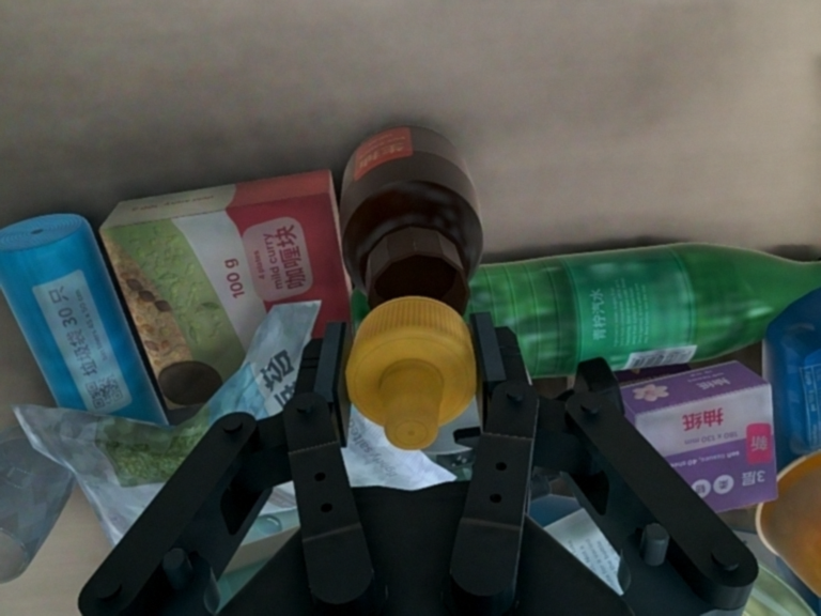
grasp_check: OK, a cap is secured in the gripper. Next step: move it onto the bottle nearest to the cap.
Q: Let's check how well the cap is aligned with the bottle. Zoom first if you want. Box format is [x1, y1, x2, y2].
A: [300, 200, 550, 450]
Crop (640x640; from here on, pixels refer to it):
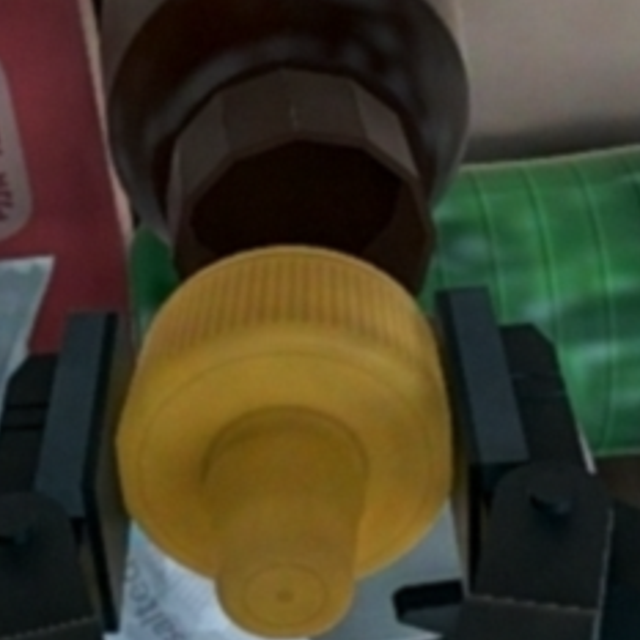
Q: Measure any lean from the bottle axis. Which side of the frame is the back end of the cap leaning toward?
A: Left
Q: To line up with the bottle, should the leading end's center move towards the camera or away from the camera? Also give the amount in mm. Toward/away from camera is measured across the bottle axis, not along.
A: towards, 11.0 mm
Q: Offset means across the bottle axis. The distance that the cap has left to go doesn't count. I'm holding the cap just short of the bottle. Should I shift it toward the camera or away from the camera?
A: I should shift it toward the camera.
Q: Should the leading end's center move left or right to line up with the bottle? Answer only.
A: right
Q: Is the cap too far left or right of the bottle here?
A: left
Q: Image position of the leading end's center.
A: (289,367)
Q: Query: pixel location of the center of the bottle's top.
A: (306,248)
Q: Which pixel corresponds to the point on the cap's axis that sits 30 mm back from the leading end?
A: (294,518)
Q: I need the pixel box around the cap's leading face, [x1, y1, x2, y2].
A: [140, 241, 436, 482]
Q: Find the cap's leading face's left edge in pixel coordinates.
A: (144,388)
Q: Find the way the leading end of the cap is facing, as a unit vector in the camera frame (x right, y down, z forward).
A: [-0.02, -0.53, 0.85]
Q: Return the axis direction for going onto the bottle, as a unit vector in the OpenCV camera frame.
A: [-0.09, -0.52, 0.85]
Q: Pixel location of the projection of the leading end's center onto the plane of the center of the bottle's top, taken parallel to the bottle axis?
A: (281,323)
